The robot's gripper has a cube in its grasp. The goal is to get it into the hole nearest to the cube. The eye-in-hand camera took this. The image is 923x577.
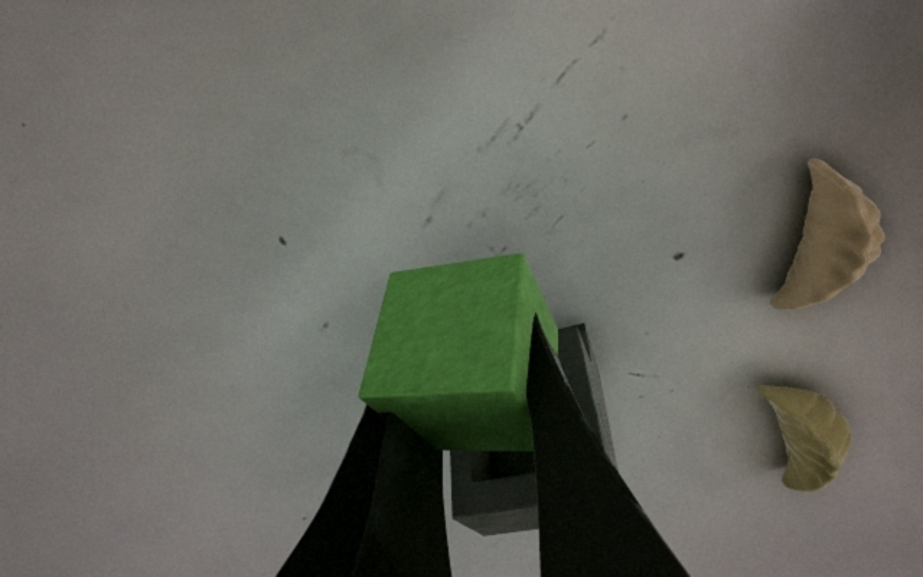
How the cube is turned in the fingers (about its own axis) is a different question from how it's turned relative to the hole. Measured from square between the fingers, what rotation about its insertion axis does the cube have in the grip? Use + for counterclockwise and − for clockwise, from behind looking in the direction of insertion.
-10°
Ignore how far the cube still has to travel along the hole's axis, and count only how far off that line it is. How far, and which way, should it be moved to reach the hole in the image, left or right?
3.3 mm left
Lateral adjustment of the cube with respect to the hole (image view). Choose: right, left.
Left
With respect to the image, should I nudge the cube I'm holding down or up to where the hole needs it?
up
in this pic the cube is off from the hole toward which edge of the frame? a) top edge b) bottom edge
b
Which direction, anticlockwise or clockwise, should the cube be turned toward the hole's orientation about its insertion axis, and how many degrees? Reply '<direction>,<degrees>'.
anticlockwise,10
